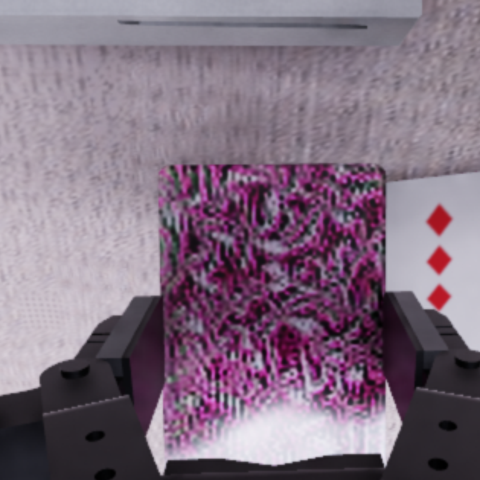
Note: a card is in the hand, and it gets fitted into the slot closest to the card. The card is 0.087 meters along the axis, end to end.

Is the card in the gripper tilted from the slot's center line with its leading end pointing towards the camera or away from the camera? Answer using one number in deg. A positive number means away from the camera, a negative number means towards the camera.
0
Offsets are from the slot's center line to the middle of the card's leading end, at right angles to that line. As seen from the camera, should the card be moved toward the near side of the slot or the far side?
near
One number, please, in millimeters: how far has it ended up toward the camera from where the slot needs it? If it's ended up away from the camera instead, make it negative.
-2.9 mm
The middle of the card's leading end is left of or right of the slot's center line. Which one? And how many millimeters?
Right, 6.4 mm
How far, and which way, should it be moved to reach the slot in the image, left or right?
6.4 mm left
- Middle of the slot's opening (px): [245, 24]
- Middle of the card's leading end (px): [273, 164]
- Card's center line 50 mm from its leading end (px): [276, 361]
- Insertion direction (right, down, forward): [-0.01, -1.00, -0.07]
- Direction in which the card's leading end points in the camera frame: [-0.01, -1.00, -0.07]
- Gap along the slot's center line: 33.0 mm
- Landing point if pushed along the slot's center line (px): [271, 28]
